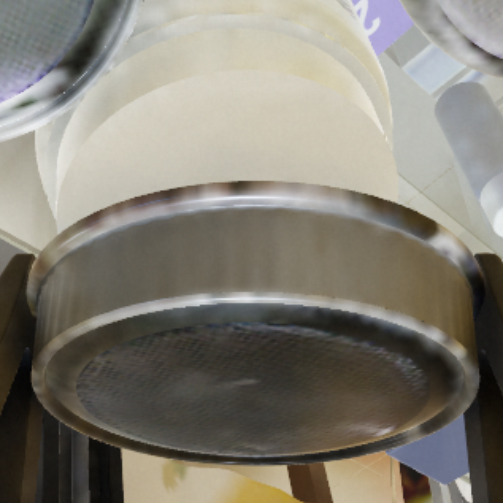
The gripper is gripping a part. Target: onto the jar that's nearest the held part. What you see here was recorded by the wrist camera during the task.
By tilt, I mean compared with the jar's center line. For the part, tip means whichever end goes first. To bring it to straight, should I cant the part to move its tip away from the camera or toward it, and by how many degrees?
Tip away from the camera, 15°

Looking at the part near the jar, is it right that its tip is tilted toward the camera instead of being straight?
Yes

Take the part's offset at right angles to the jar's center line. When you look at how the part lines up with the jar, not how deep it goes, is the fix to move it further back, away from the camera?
Yes

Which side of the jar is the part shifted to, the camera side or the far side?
The camera side, 0.8 mm.

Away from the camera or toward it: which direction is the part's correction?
Away from the camera.

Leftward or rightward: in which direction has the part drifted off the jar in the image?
Rightward

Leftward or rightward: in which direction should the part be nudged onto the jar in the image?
Leftward

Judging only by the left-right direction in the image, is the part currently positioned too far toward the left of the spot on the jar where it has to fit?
No

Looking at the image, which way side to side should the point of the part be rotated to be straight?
Left

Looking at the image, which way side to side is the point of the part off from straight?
Right

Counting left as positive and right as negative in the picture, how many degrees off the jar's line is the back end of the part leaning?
10°
